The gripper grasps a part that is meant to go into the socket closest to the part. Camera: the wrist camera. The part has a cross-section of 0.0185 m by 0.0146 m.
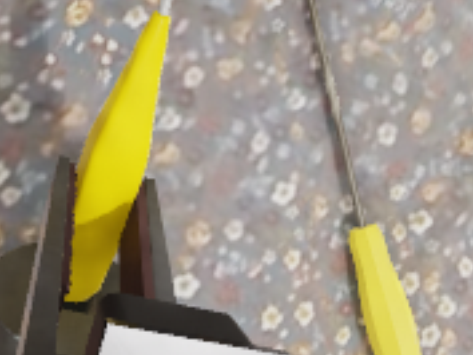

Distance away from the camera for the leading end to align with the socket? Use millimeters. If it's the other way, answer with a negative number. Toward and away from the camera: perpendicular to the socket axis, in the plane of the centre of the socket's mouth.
-0.1
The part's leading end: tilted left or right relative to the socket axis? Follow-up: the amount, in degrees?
0°
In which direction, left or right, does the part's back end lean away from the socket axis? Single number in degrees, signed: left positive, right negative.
0
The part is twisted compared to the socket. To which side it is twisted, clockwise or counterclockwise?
Counterclockwise
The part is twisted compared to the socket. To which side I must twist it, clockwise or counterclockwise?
Clockwise
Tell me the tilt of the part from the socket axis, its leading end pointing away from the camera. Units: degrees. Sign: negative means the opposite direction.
0
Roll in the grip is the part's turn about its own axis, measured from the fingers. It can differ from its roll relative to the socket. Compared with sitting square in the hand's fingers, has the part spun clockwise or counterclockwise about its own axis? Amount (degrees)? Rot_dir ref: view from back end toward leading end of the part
8° counterclockwise
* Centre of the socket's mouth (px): [70, 294]
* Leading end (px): [70, 291]
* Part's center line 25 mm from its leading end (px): [88, 238]
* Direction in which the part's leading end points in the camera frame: [-0.32, 0.75, 0.58]
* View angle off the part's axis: 48°
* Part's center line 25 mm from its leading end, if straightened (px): [88, 238]
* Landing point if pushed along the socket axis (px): [69, 294]
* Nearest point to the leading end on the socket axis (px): [70, 292]
